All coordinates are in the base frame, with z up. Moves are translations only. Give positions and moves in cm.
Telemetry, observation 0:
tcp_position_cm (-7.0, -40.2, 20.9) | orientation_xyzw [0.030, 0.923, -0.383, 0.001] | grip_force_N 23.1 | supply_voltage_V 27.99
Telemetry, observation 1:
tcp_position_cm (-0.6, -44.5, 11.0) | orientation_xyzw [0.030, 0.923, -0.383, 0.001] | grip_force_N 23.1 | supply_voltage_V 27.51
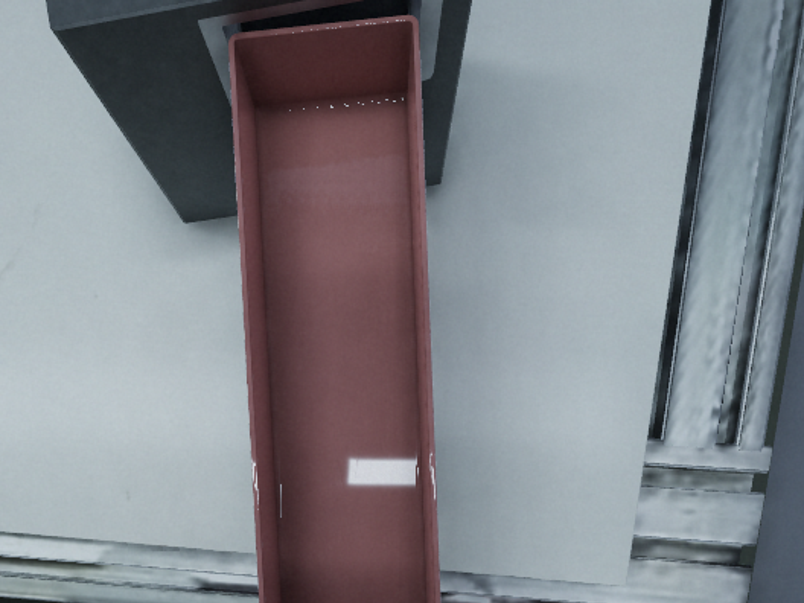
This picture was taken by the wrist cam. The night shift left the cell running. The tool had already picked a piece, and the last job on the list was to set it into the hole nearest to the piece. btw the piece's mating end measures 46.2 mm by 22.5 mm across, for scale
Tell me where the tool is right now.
(-0.6, -44.5, 11.0)
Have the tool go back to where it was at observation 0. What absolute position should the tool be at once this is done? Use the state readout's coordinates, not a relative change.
(-7.0, -40.2, 20.9)
